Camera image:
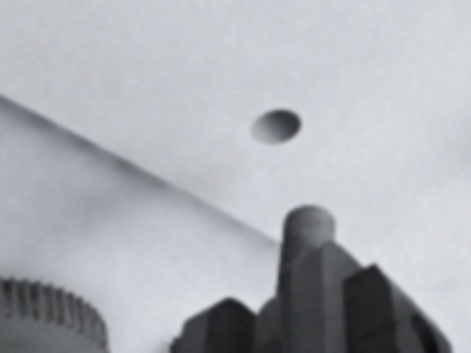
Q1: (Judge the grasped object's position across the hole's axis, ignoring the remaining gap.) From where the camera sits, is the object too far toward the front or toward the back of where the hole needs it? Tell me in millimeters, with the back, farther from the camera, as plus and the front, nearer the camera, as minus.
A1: -6 mm
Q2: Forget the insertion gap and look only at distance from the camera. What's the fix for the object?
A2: Move it away from the camera.
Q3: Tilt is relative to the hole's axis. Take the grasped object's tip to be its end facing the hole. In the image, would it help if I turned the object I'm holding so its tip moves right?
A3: No
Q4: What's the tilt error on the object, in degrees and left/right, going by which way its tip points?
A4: 15° right
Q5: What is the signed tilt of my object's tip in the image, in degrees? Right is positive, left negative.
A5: 15°
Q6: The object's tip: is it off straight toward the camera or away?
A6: Away, by 15°.
